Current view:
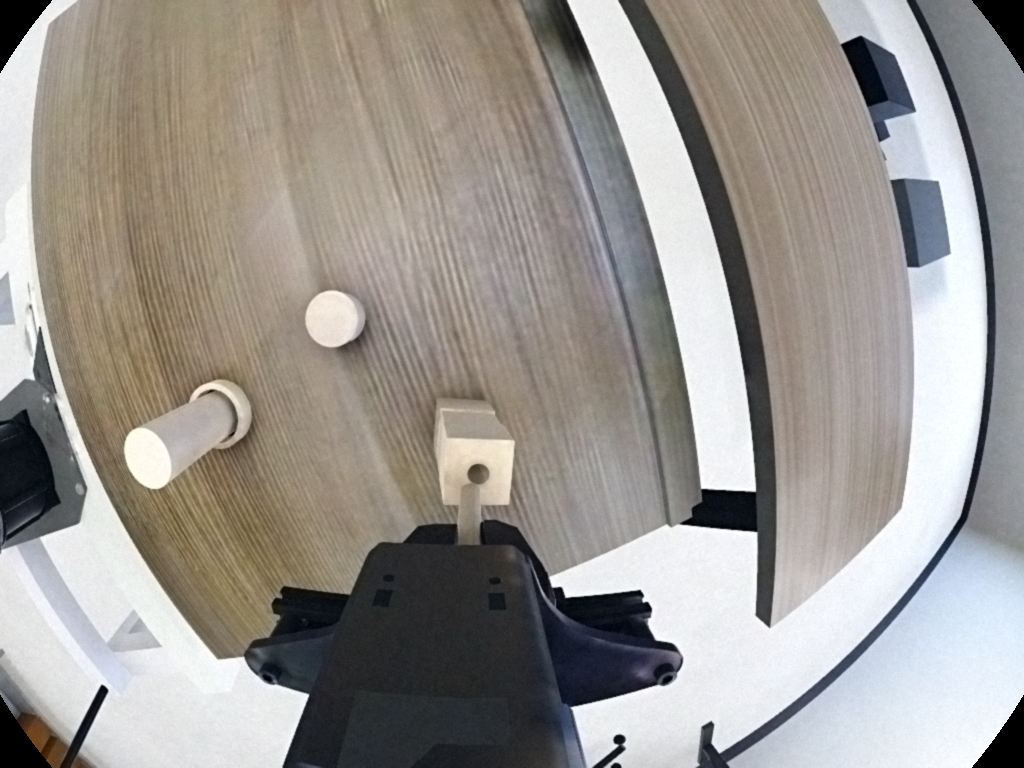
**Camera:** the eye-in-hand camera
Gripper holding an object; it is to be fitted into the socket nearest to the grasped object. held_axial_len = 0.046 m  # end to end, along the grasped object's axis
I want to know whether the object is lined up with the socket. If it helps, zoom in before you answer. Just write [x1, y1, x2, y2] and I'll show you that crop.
[420, 440, 530, 550]
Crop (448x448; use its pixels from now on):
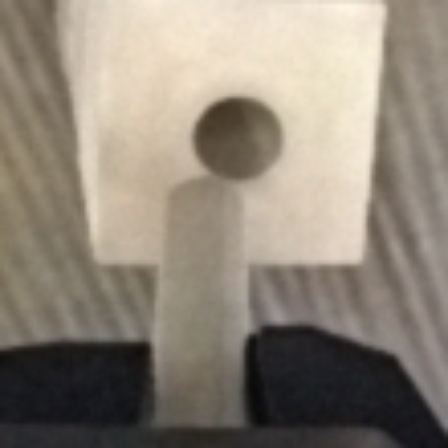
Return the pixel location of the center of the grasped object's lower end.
[204, 211]
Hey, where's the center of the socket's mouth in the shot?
[237, 140]
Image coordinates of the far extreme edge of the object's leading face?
[217, 245]
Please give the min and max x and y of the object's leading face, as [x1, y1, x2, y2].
[162, 174, 246, 246]
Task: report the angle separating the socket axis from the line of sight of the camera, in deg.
24°
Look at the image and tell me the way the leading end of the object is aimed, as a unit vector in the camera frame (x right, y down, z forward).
[-0.08, -0.26, 0.96]
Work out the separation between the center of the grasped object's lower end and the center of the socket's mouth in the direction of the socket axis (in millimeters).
2.8 mm
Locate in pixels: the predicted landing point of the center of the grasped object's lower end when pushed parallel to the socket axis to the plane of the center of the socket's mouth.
[201, 199]
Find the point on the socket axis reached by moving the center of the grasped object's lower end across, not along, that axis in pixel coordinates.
[242, 150]
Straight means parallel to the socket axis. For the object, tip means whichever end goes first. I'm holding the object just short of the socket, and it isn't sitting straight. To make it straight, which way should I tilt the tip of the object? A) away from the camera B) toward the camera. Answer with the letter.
A
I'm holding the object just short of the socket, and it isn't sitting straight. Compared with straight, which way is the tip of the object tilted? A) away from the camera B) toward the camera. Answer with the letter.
B
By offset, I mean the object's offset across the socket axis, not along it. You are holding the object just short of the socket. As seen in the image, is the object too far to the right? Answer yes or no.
No
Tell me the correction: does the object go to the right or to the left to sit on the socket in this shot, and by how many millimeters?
To the right, 5.7 millimeters
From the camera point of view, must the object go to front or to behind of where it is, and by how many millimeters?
To front, 5.1 mm
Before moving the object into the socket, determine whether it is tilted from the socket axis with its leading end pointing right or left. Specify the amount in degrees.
right, 9°
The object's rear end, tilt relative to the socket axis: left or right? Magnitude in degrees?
left, 9°
